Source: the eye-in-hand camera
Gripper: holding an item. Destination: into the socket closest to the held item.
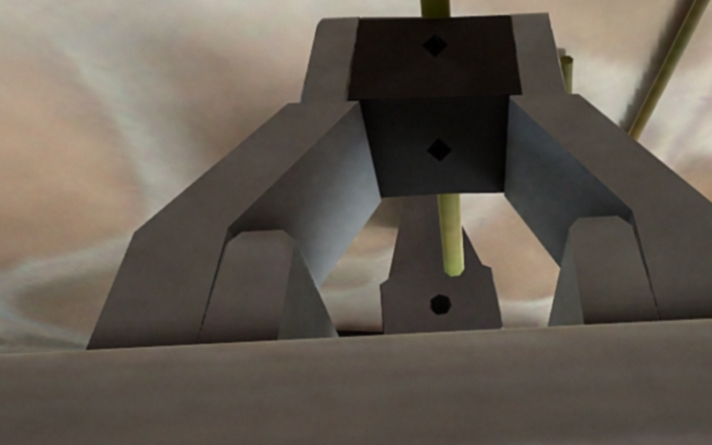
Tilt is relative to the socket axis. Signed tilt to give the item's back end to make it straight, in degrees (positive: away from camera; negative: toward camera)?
-5°
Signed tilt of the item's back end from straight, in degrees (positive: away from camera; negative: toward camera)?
+5°
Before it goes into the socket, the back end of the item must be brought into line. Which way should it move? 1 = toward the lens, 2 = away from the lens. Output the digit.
1
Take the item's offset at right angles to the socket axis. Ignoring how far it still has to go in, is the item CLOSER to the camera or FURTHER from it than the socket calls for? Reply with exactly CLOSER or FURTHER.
CLOSER
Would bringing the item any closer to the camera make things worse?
Yes
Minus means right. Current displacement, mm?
-3 mm
